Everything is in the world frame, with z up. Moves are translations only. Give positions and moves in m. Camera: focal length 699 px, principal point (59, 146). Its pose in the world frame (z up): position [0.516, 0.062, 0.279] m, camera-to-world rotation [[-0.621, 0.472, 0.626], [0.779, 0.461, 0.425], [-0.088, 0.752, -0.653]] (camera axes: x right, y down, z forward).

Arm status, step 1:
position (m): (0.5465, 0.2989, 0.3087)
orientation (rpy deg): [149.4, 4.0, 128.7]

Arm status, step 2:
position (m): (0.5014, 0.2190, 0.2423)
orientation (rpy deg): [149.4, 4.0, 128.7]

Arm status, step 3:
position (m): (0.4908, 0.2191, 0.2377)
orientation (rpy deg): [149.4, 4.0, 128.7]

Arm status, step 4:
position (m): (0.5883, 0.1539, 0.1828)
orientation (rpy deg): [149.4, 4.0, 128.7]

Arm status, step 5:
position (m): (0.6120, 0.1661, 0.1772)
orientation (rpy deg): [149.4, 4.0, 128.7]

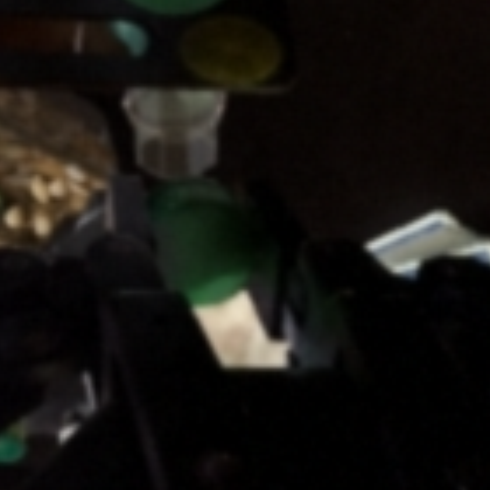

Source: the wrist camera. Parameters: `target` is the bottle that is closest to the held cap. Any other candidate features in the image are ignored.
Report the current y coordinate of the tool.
0.1661
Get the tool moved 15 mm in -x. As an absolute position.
(0.5970, 0.1661, 0.1772)
